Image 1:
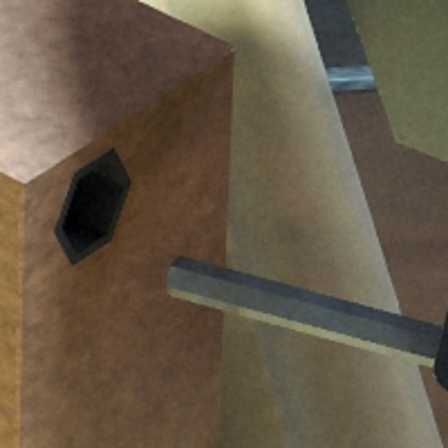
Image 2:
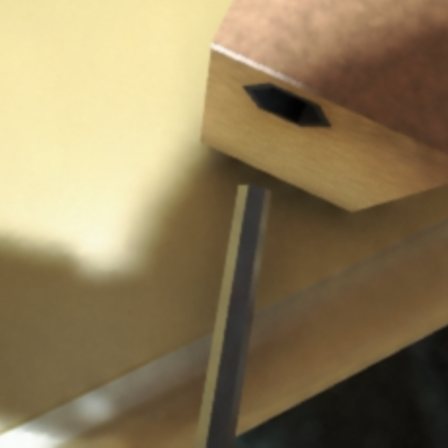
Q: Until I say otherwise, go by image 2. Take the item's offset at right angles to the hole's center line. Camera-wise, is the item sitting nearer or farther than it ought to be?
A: farther
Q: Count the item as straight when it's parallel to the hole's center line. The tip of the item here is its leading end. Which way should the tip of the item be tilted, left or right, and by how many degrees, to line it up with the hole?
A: Right, 14 degrees
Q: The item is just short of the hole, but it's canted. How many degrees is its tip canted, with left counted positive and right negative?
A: +14°
